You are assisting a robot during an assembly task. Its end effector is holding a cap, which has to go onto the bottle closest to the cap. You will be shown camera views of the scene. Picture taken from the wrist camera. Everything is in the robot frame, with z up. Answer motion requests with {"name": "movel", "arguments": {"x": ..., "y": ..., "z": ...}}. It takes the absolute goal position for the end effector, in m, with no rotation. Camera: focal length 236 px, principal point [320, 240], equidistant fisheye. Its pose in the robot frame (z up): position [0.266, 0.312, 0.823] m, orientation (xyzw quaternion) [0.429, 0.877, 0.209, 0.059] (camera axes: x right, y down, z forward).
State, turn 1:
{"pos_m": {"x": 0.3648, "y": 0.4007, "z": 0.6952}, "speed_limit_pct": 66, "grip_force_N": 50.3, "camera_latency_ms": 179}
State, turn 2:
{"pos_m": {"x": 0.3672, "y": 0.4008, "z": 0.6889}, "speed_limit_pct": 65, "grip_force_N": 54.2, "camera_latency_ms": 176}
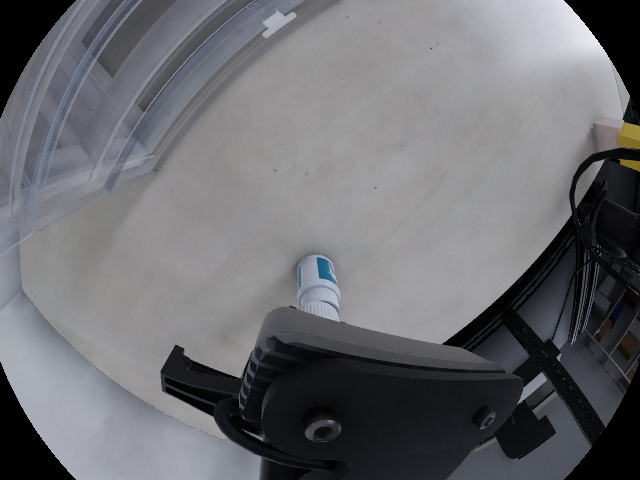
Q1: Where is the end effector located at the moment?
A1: {"x": 0.3672, "y": 0.4008, "z": 0.6889}

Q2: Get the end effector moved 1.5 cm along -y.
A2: {"name": "movel", "arguments": {"x": 0.3672, "y": 0.3858, "z": 0.6889}}
